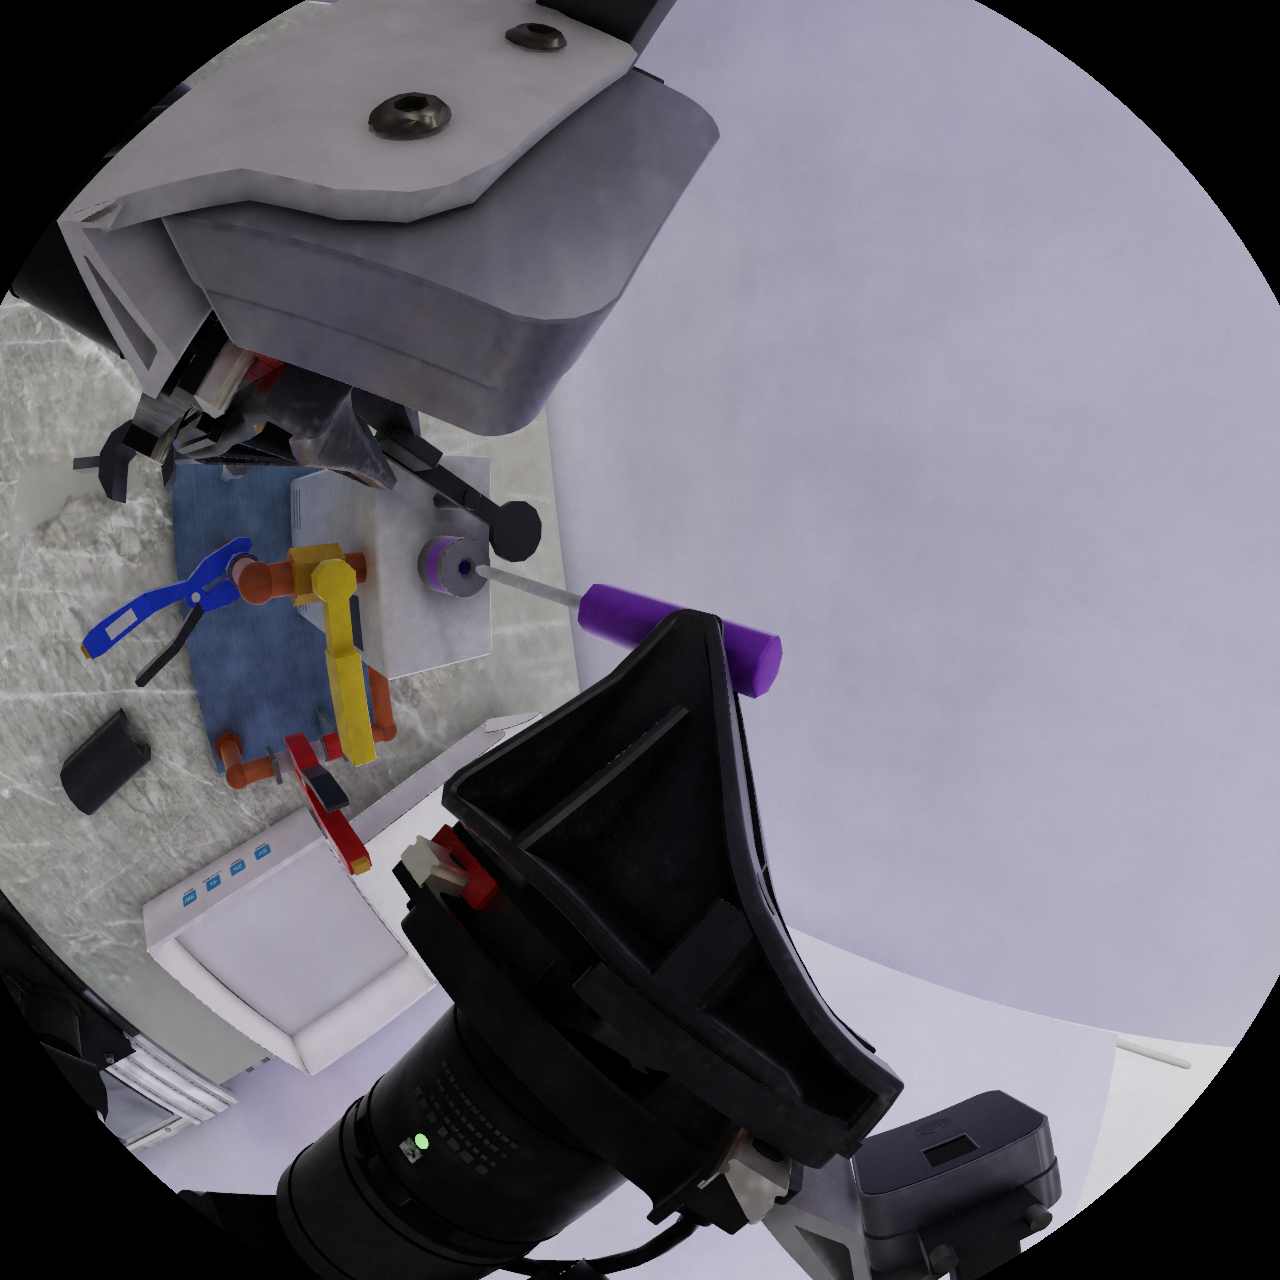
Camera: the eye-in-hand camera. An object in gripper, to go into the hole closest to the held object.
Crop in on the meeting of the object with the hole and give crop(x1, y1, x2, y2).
crop(420, 510, 530, 620)
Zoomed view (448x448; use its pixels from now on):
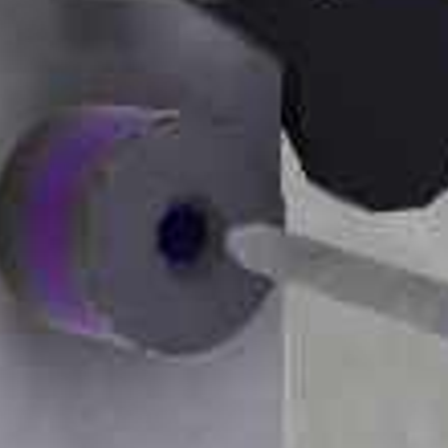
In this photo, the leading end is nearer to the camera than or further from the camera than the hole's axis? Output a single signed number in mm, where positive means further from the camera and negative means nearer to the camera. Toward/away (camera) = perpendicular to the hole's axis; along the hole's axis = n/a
-5.7
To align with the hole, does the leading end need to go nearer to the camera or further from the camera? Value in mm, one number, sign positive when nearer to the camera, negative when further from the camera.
-5.7
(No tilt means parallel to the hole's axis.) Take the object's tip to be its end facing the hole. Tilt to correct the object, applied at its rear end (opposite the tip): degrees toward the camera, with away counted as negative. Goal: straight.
2°
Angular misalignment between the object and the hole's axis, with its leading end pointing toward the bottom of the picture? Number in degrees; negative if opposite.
-4
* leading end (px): (234, 239)
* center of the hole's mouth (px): (188, 236)
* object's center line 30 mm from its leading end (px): (407, 297)
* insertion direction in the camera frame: [-0.78, -0.21, 0.59]
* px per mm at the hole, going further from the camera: 7.2
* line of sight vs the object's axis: 36°
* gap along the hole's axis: 18.3 mm
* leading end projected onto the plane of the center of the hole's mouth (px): (148, 223)
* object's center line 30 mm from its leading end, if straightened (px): (405, 271)
